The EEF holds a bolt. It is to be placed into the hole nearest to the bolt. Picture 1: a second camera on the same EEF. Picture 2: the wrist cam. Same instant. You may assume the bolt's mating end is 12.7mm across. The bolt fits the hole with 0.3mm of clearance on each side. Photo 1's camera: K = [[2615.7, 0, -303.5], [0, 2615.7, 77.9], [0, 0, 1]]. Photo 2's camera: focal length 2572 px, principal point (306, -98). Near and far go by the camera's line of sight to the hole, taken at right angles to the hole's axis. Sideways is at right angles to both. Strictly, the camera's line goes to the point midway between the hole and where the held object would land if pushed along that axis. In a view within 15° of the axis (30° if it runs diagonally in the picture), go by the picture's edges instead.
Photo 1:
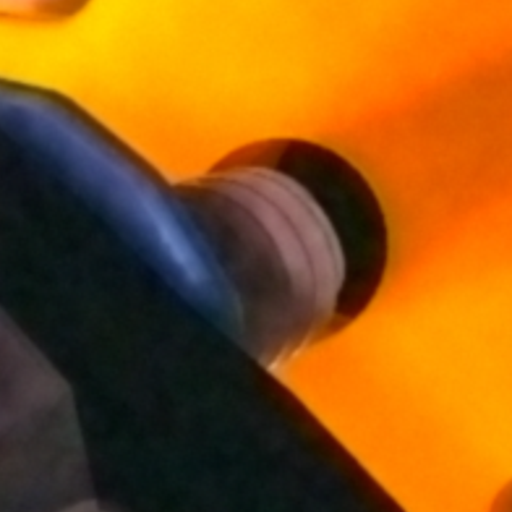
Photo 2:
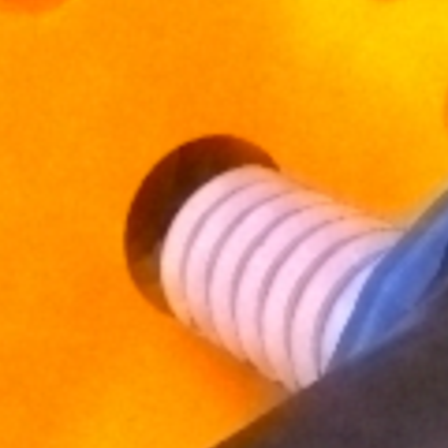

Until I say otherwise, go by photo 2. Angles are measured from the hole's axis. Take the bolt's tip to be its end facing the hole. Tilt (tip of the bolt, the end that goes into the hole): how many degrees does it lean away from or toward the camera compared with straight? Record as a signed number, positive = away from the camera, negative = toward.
5°
